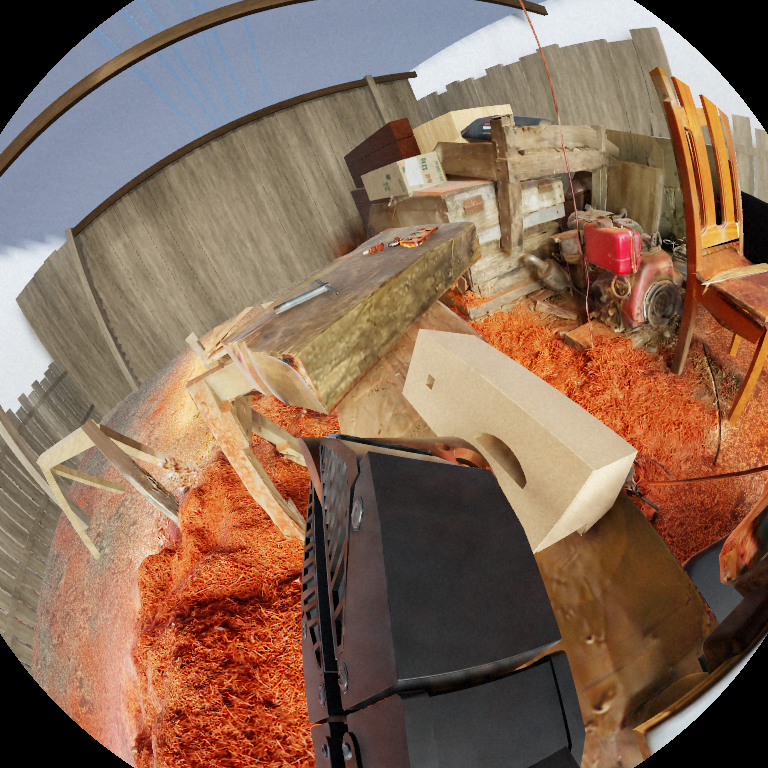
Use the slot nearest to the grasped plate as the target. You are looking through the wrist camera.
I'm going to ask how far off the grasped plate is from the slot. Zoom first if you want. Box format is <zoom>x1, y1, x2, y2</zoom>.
<zoom>260, 250, 640, 630</zoom>
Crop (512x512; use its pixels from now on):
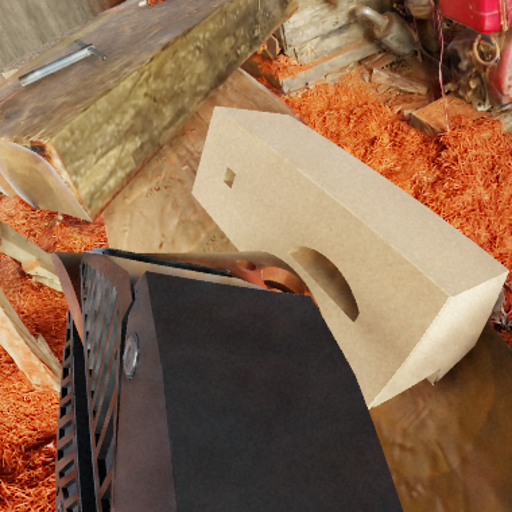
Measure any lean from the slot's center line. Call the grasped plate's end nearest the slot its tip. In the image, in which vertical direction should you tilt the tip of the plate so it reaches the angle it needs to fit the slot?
Up
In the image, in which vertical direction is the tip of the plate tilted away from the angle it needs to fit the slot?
Down
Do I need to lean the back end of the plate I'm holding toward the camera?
No.
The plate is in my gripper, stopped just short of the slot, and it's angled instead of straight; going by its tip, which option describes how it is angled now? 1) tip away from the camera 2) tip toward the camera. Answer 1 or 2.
1
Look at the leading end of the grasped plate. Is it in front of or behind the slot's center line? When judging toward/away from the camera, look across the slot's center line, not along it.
behind
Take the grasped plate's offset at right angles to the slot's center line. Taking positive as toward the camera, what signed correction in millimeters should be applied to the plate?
+5 mm
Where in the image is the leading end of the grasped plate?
x=291, y=278
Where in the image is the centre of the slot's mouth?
x=325, y=273
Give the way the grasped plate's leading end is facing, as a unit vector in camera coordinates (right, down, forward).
[0.84, 0.09, 0.54]
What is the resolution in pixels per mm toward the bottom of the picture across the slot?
3.0
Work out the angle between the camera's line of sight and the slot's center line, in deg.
45
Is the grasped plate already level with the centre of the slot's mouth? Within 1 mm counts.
no
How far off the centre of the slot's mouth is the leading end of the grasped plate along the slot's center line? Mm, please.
11 mm
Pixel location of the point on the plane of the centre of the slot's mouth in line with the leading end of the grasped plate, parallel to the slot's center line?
x=314, y=274
